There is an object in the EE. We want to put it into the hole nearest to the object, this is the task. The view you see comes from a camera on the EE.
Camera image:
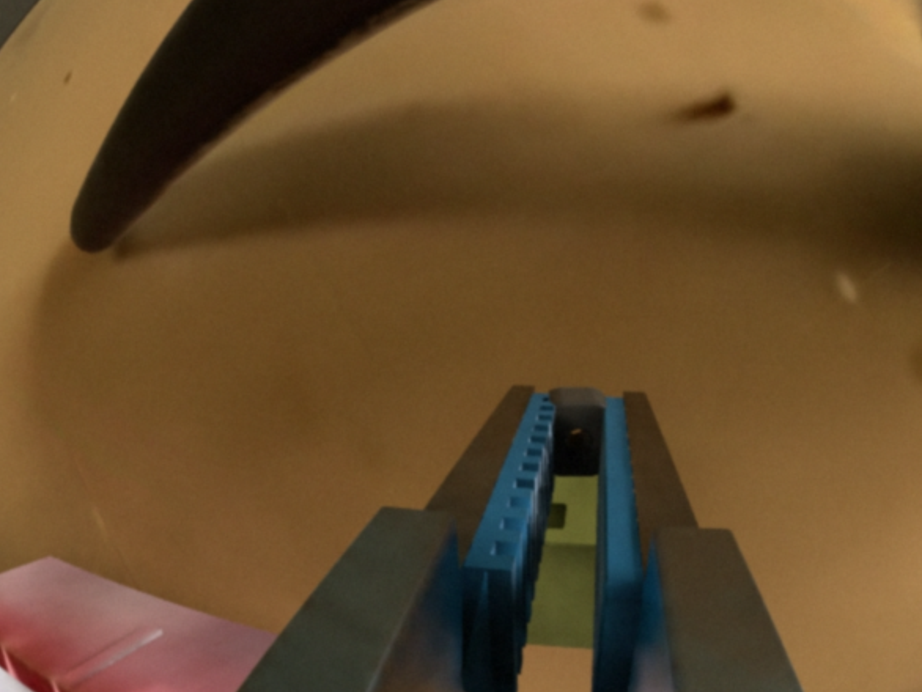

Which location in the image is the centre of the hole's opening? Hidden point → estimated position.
(537, 514)

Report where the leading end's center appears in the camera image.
(574, 466)

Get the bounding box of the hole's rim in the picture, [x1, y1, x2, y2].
[505, 500, 567, 529]

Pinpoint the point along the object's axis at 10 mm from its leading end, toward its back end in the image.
(576, 409)

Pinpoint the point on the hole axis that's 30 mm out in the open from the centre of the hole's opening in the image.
(537, 358)

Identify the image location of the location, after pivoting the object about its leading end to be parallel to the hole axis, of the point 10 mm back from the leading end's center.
(576, 410)

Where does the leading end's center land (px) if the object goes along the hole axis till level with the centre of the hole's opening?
(571, 535)

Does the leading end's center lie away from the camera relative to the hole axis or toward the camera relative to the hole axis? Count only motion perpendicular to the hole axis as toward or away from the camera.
Toward

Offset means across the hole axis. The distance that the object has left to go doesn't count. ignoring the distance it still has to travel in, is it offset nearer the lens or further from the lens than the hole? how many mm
nearer the lens, 6 mm

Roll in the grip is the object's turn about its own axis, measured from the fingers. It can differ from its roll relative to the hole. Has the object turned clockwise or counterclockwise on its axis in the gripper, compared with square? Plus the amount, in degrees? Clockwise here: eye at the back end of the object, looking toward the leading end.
Counterclockwise, 8 degrees

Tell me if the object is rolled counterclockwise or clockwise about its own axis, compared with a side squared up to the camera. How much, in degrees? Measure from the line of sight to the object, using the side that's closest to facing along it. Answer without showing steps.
Counterclockwise, 6 degrees

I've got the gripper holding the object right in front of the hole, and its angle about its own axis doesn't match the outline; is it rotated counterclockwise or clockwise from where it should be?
It's rotated 8° counterclockwise from where it should be.
